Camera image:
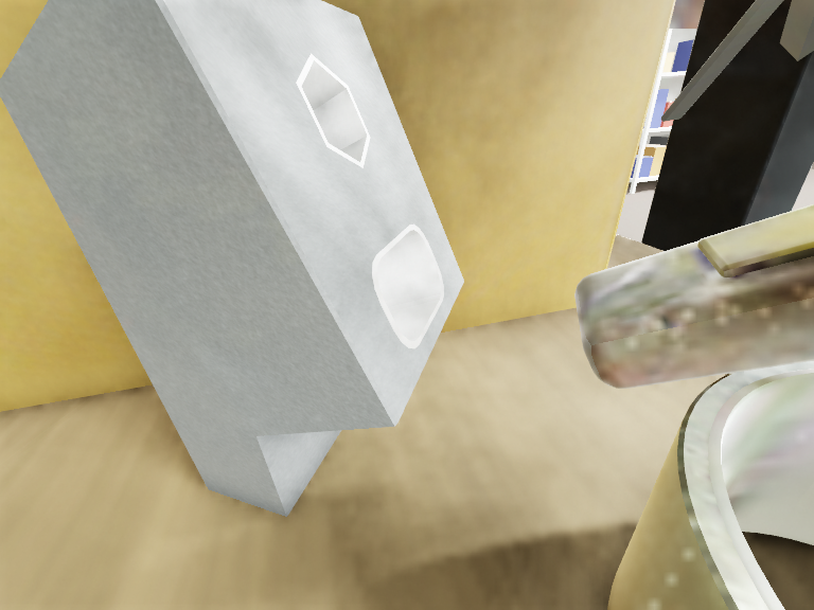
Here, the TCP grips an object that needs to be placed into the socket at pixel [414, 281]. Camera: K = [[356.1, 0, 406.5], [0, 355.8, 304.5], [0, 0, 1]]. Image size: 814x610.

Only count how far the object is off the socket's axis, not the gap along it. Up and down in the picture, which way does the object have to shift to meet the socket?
Up
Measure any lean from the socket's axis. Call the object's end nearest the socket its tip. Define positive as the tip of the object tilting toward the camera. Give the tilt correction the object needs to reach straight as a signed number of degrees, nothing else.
3
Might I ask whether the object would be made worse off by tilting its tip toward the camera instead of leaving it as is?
No
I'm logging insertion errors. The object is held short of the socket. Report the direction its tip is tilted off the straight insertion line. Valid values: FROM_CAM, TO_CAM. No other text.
FROM_CAM
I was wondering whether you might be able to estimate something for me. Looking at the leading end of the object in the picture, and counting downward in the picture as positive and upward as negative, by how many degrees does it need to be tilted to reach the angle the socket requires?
-4°
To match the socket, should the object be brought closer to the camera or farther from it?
Closer
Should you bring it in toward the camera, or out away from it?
In toward the camera
